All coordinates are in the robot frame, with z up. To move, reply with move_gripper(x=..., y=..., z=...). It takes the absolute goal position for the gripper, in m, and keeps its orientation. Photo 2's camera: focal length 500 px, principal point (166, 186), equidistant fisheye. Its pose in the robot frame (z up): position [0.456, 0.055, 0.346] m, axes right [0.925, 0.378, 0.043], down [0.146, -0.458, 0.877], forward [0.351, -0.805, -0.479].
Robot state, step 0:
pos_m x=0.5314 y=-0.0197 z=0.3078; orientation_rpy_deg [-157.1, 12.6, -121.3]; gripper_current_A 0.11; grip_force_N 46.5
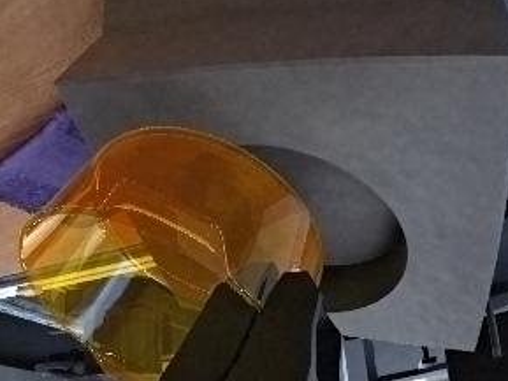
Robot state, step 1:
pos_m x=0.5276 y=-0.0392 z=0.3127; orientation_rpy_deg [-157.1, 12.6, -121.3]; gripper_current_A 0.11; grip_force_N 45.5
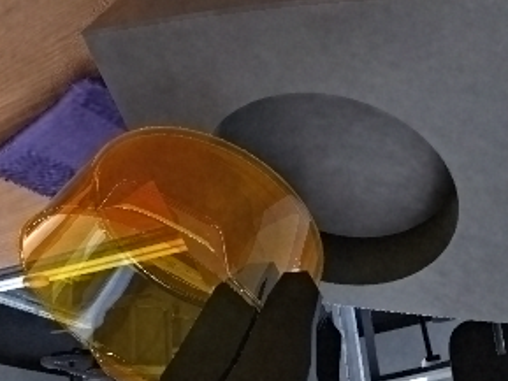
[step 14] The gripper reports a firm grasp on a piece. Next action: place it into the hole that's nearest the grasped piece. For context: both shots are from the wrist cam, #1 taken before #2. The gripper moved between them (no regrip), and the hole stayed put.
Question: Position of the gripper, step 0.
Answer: x=0.5314 y=-0.0197 z=0.3078
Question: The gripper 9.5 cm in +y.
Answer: move_gripper(x=0.5276, y=0.0558, z=0.3127)
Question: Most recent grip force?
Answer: 45.5 N
